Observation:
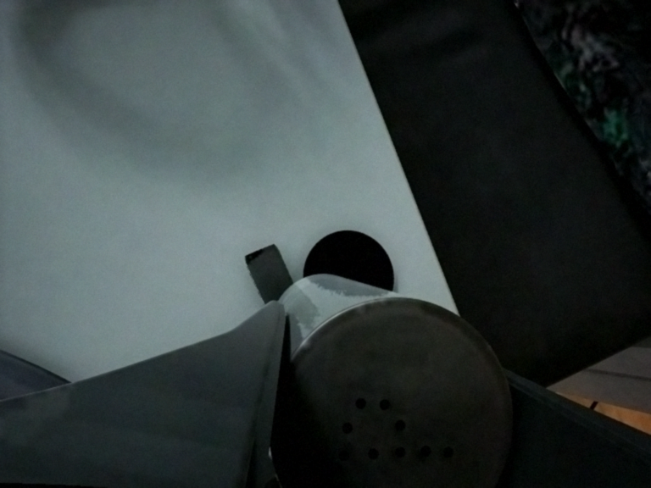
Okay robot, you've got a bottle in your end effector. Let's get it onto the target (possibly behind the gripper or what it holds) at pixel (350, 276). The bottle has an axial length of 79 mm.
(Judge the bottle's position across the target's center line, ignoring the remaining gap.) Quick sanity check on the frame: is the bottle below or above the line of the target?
Below
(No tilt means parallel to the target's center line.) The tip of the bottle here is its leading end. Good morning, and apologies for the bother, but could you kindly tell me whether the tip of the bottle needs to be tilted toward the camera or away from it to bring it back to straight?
Toward
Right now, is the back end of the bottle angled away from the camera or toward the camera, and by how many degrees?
Toward the camera, 7.7 degrees
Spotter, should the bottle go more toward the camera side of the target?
No
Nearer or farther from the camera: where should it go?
farther
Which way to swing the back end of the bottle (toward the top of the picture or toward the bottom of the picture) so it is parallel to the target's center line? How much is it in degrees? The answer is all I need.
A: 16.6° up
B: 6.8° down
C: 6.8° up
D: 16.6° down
C
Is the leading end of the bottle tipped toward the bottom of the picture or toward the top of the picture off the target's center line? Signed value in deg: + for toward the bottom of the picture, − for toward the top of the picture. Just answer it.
-6.8
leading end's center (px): x=323, y=325
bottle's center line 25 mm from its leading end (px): x=334, y=341
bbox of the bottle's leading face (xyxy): [271, 274, 373, 376]
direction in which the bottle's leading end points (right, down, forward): [-0.12, 0.03, 0.99]
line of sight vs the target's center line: 17.9°
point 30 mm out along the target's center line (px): x=381, y=266
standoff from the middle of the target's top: 9.4 mm
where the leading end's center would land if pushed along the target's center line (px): x=316, y=324
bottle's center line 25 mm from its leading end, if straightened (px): x=346, y=327
